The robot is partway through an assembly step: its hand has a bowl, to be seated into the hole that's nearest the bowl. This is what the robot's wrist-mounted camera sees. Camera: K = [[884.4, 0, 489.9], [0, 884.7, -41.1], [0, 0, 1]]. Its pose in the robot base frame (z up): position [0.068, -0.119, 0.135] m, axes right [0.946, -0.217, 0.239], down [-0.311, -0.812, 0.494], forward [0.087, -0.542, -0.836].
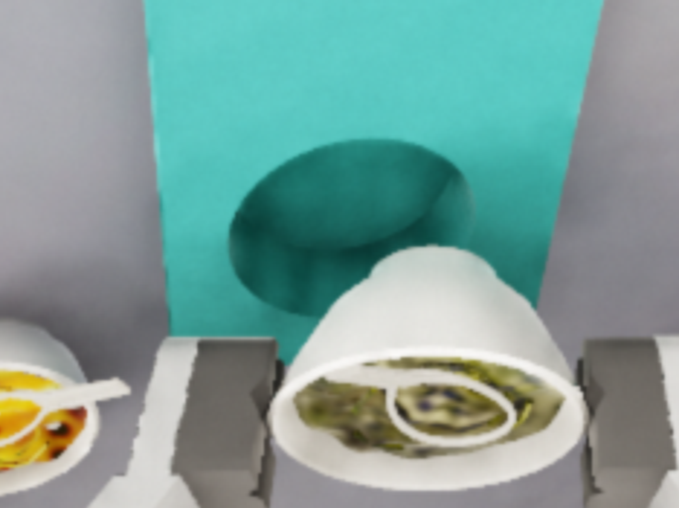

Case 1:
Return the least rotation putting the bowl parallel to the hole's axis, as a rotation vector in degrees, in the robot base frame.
[-6, 14, 0]

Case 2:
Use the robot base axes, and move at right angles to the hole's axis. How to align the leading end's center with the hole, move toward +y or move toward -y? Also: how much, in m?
-y, 0.0036 m

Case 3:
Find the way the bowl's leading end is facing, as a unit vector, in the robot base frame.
[0.24, 0.10, -0.96]

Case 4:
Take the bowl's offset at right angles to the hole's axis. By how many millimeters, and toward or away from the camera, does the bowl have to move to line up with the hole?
5.3 mm away from the camera.

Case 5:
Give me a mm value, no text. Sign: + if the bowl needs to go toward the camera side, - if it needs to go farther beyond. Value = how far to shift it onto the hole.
-5.3

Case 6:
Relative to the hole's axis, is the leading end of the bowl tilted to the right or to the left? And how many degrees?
right, 13°

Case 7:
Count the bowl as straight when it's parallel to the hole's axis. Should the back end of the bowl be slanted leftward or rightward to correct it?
It should be slanted rightward.

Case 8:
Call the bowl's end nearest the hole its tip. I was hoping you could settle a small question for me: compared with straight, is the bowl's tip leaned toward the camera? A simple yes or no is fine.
Yes

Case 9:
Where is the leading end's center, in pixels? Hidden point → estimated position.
(433, 281)

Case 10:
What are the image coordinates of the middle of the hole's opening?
(356, 233)

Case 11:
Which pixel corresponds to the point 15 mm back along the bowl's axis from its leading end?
(430, 379)

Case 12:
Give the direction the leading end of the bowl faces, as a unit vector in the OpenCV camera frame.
[-0.02, -0.64, 0.77]

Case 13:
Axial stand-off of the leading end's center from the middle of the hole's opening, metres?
0.0180 m

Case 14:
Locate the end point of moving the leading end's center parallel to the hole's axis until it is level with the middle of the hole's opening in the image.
(413, 197)

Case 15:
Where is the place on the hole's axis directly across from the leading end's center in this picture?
(369, 321)

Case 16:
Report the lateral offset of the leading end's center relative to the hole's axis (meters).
0.0120 m
